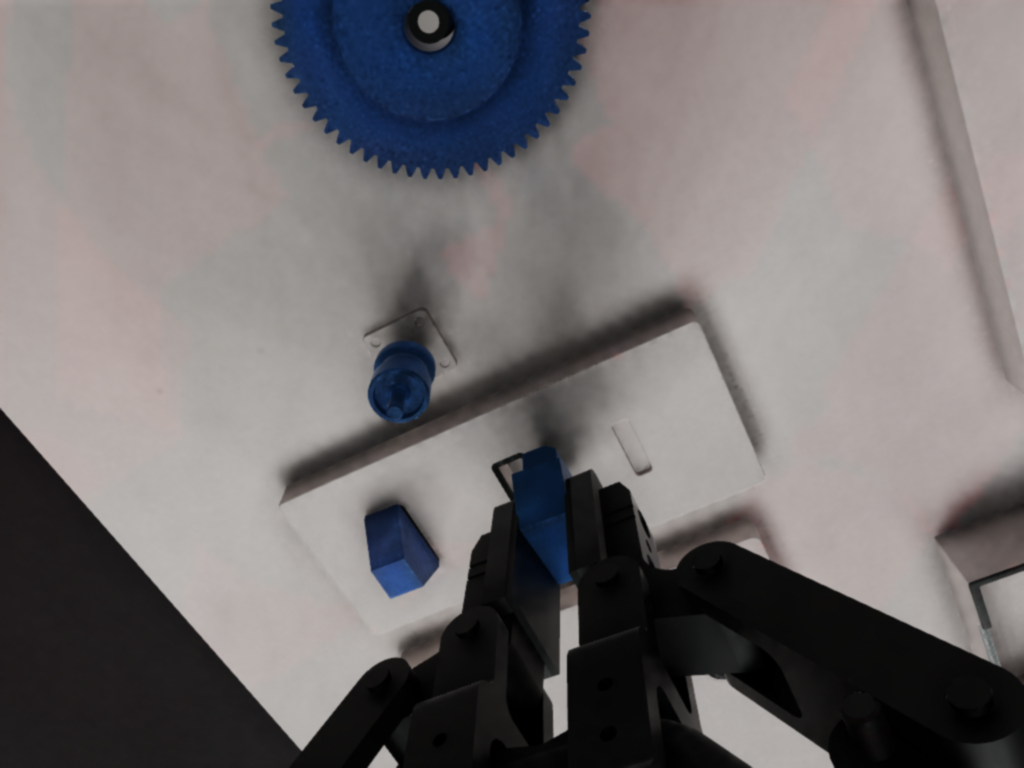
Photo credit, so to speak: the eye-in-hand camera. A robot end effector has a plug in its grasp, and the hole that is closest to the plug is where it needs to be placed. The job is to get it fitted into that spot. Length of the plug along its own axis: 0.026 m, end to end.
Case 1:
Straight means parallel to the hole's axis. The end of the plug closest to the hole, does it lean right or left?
It leans left.
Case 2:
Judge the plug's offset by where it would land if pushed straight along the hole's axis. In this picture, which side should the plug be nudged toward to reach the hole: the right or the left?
It should be nudged toward the left.
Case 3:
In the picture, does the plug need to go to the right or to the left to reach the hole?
It needs to go to the left.
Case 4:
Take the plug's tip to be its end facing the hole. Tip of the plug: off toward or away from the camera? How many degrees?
Toward, 9°
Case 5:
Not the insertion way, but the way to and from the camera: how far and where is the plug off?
7.8 mm too close to the camera
